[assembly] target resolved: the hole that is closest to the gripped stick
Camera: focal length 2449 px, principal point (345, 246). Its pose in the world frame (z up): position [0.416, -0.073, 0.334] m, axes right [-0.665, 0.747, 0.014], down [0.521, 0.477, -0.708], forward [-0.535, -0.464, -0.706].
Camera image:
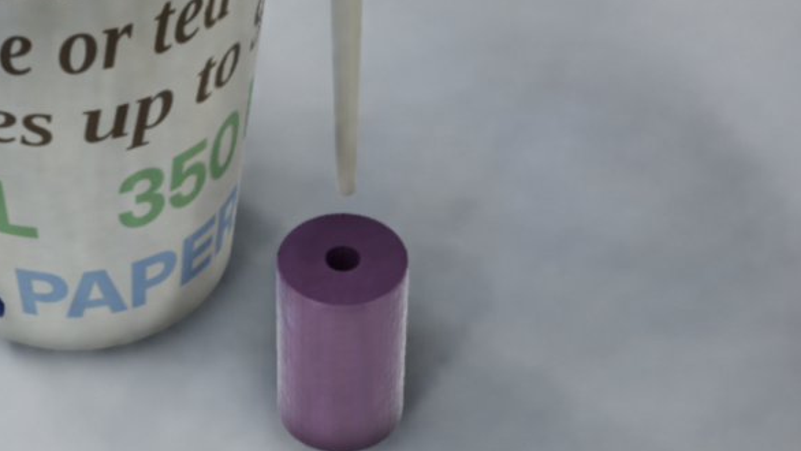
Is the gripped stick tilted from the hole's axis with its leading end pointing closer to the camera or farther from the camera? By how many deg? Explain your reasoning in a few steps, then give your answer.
Leading end at (346, 190)
30 mm back along its center line: (346, 59)
If it were straight, that would be at (348, 57)
The difference has a component of 2.4 px closer to the camera
At about 4.01 px/mm, that's 2.4 / 4.01 = 0.6 mm
Its upper end leans asin(0.6 / 30) = 1° that way, so its leading end points farther from the camera
So: 1 deg farther
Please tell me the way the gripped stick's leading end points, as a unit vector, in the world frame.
[-0.02, 0.00, -1.00]
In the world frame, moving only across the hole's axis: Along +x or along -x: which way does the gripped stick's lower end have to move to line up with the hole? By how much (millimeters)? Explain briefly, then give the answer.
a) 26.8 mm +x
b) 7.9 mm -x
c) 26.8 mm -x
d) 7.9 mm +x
Move right ≈ -0.4 mm, along [-0.66, 0.76, 0.00]
Move farther from the camera ≈ -10.1 mm, along [-0.76, -0.66, 0.00]
x: -0.4 × -0.66 + -10.1 × -0.76 = 7.9 mm
So: d
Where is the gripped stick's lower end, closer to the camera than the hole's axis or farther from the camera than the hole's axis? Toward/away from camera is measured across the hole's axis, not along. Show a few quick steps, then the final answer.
Leading end at (346, 190), hole at (342, 258)
Gap along the axis ≈ 6.3 mm
Pushed straight in, it lands at (345, 217)
Its miss has a component of 41.3 px farther from the camera
Scale that way ≈ 4.1 px/mm
Offset = 41.3 / 4.1 = 10.1 mm
So: farther
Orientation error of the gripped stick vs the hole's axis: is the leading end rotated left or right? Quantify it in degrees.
1 deg right
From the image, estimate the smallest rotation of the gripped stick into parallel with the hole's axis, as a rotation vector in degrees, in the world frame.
[0, -1, 0]
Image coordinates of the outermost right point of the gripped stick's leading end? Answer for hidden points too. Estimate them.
(355, 191)
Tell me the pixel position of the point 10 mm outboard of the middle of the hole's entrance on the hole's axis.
(343, 216)
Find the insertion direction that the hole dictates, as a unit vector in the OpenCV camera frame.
[-0.01, 0.71, 0.71]
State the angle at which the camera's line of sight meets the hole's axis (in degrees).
45
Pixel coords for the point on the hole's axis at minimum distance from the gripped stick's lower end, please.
(343, 232)
